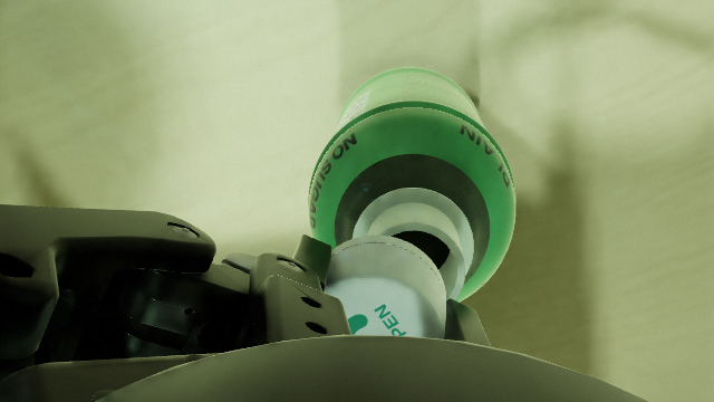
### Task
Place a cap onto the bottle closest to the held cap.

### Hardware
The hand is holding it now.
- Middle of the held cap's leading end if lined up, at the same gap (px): [414, 292]
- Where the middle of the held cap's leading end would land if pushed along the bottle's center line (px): [379, 277]
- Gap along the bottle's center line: 13.5 mm
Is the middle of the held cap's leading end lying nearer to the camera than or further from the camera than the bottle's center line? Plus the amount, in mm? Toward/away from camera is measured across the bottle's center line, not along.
1.5 mm further
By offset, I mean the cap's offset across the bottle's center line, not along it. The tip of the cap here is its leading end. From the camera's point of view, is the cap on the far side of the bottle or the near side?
The far side
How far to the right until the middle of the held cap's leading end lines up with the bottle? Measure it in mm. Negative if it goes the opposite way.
+8.1
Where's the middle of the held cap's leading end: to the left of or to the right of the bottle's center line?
Left
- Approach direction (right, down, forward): [0.06, -0.25, 0.97]
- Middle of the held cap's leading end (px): [378, 297]
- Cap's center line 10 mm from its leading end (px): [374, 317]
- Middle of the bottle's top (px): [413, 272]
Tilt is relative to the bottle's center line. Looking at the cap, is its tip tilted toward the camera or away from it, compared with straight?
toward
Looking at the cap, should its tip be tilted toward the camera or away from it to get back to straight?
away
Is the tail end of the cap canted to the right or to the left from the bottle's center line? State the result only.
Left
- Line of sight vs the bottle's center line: 19 degrees
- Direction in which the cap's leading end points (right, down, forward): [0.10, -0.32, 0.94]
